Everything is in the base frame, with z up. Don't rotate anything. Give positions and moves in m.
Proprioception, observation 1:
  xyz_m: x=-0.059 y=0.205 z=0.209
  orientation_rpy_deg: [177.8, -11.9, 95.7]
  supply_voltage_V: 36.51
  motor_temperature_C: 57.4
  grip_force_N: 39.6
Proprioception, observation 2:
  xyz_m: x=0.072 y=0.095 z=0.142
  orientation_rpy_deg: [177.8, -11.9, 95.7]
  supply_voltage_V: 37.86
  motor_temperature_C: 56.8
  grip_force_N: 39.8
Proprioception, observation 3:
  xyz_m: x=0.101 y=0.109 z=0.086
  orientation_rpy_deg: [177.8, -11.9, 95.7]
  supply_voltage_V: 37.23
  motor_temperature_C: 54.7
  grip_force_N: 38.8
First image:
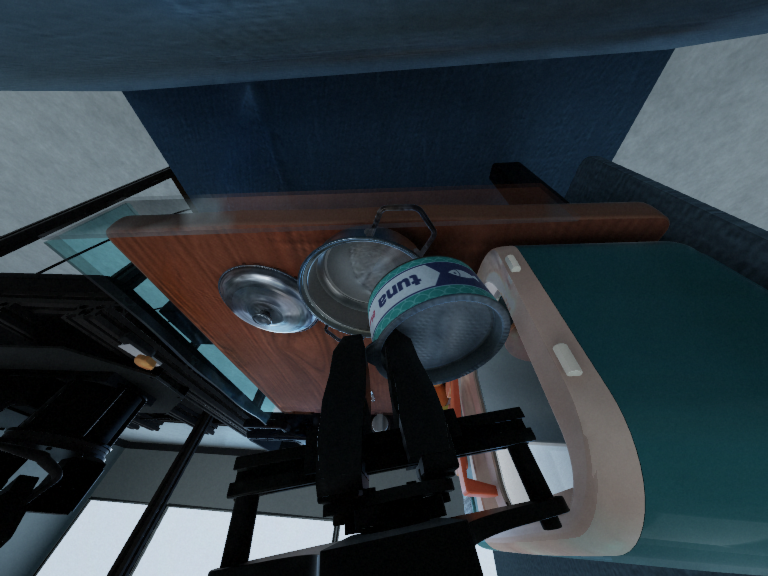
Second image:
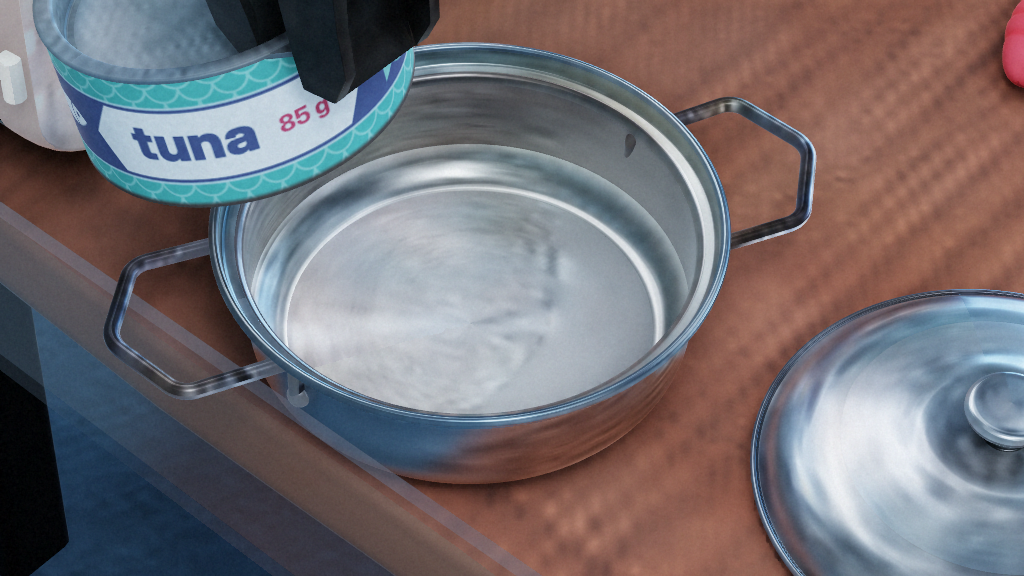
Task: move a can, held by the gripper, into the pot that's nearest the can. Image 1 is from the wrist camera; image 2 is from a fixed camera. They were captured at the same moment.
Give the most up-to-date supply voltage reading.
37.23 V

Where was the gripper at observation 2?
x=0.072 y=0.095 z=0.142
